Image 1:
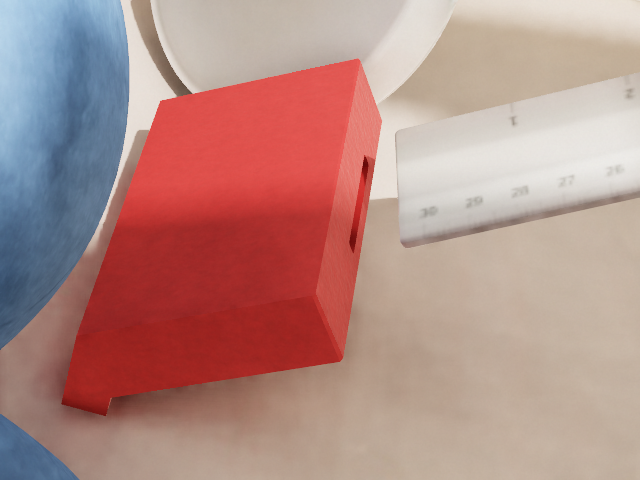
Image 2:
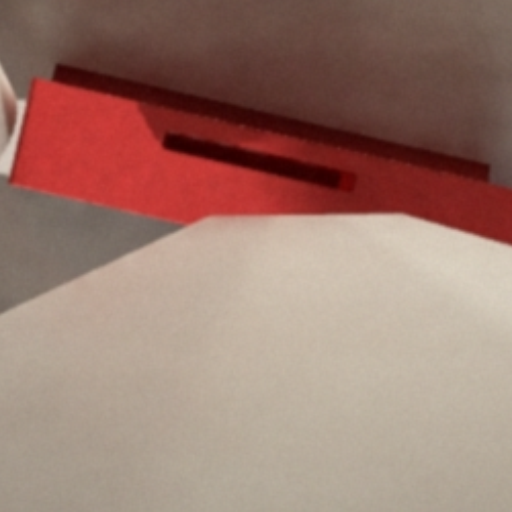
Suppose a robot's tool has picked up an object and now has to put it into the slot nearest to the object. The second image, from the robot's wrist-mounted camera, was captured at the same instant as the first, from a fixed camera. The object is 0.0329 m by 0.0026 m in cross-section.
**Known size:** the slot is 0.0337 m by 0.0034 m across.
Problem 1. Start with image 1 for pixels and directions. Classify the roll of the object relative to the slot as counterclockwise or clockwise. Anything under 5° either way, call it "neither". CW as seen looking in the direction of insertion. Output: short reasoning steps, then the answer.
Across its leading end, its midline runs from [394, 133] to [400, 247]
Matched to the slot, that would run from [399, 145] to [395, 235]
So it's rolled about 14° counterclockwise
=> counterclockwise

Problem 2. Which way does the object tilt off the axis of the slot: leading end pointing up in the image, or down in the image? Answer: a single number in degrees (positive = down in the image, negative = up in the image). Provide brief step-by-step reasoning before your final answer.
Leading end at [397, 188]
50 mm back along its center line: [624, 136]
If it were straight, that would be at [625, 146]
The difference has a component of 9.4 px up in the image
At about 4.76 px/mm, that's 9.4 / 4.76 = 2.0 mm
Its back end leans asin(2.0 / 50) = 2° that way, so its leading end points down in the image
=> +2

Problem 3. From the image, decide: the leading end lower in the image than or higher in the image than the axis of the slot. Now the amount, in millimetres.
1.4 mm higher

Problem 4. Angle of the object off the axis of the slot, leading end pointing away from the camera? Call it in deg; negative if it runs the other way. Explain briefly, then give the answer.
If it were straight, the object would be seen about 76° from end-on
It's seen about 79° from end-on
Its back end leans 79 - 76 = 3° farther from the camera, so its leading end points closer to the camera
=> -3

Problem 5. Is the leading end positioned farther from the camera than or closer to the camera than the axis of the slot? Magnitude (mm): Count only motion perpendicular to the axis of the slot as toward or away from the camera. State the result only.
12.3 mm closer

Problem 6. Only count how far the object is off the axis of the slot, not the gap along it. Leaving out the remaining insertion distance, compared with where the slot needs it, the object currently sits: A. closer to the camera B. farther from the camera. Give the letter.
A
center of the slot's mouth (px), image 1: [359, 202]
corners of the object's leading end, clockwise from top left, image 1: [393, 129], [396, 137], [402, 251], [399, 244]
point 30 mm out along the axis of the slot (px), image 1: [487, 178]
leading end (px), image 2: [306, 222]
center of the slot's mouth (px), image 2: [259, 161]
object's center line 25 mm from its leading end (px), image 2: [307, 226]
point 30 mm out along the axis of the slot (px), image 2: [268, 160]
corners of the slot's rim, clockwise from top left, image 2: [165, 129], [357, 173], [353, 193], [160, 148]
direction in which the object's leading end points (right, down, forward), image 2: [0.01, 0.00, 1.00]
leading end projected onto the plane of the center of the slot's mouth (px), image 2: [301, 220]
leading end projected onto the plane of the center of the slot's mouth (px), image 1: [343, 199]

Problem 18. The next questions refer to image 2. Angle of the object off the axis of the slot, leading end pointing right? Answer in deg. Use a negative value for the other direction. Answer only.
+3

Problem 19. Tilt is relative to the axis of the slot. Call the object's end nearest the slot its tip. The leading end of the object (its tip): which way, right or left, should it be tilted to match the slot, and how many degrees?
Left, 3°

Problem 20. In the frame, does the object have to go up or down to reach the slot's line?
It has to go up in the frame.

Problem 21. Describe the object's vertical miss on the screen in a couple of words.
Too far down
